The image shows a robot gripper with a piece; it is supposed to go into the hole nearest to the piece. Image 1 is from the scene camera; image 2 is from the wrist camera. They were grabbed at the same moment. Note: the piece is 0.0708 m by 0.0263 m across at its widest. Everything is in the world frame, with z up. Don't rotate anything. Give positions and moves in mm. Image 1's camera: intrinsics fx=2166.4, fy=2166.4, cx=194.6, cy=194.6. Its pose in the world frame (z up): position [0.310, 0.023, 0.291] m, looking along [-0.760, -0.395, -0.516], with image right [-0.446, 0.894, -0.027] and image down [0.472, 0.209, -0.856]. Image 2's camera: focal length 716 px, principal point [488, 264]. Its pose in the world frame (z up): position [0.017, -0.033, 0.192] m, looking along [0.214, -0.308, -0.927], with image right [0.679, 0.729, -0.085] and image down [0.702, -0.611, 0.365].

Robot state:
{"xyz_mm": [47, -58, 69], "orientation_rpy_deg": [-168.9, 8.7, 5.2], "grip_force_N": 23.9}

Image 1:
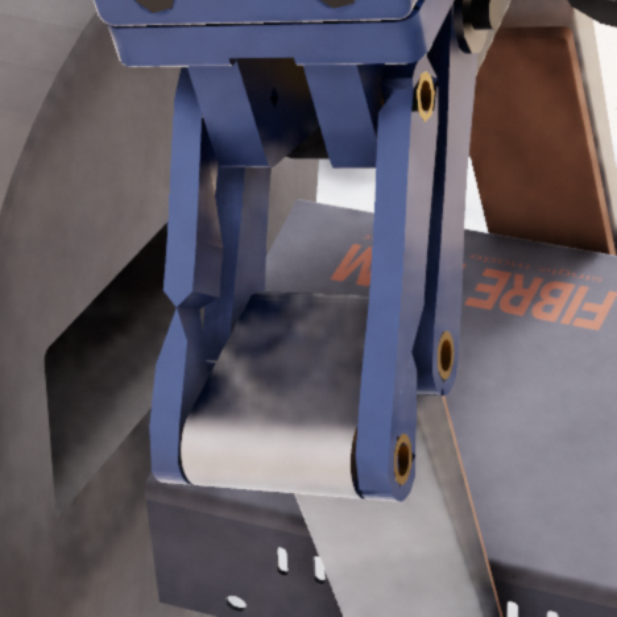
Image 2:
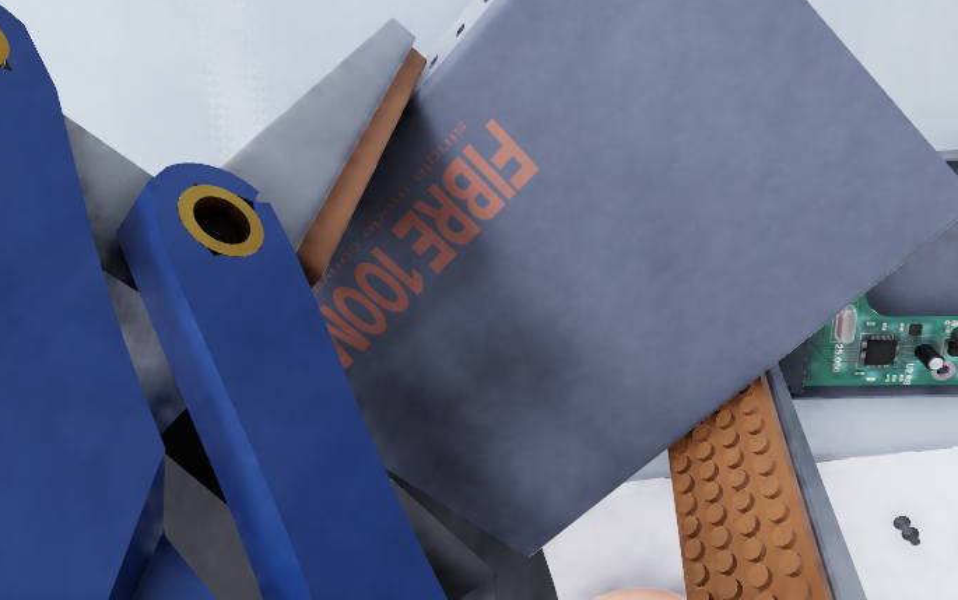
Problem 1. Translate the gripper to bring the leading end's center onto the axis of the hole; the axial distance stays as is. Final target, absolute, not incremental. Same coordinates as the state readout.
[50, -58, 84]
